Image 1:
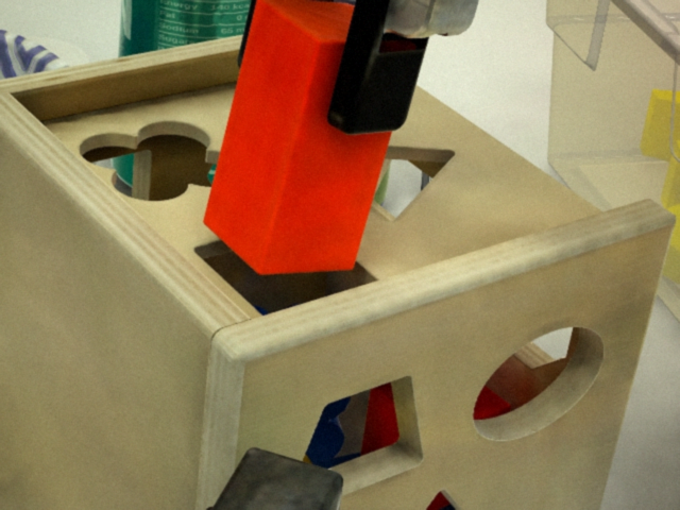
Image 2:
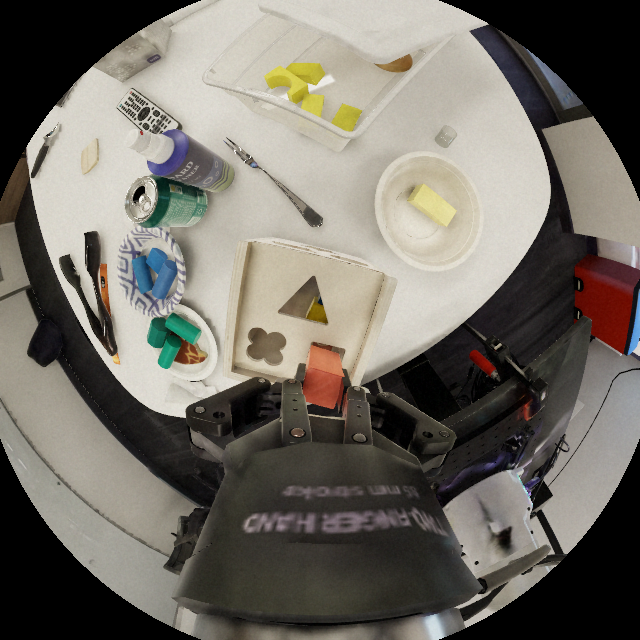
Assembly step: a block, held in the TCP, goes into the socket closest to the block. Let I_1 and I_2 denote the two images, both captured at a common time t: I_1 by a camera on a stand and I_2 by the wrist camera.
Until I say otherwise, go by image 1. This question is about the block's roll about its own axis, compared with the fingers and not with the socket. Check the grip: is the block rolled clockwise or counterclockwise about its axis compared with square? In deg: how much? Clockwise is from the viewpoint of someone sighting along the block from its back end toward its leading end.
Clockwise, 10°

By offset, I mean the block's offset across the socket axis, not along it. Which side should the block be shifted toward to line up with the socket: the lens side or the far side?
the lens side

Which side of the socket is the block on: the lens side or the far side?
the far side

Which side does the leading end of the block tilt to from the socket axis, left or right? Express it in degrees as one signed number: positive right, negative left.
-8

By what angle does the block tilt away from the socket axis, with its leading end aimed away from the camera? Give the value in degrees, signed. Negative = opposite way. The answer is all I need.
-8

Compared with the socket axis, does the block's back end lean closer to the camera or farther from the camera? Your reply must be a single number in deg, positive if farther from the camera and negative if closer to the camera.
8

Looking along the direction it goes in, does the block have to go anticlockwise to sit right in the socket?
Yes
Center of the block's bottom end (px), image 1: [277, 247]
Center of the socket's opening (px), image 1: [286, 266]
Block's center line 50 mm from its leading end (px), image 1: [326, 60]
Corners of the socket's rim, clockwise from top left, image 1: [190, 248], [304, 218], [383, 283], [267, 319]
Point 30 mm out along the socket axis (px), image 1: [298, 161]
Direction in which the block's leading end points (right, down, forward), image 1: [-0.25, 0.89, 0.39]
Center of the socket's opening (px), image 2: [324, 360]
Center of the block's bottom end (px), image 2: [320, 362]
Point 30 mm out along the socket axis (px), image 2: [324, 377]
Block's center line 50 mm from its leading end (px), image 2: [321, 383]
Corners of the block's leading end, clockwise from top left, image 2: [311, 344], [339, 353], [330, 379], [302, 371]
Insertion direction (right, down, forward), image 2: [0.01, -0.36, 0.93]
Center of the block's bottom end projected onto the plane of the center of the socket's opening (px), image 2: [320, 360]
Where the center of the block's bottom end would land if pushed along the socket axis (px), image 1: [275, 260]

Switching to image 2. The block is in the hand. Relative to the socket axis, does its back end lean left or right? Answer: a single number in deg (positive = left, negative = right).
-1
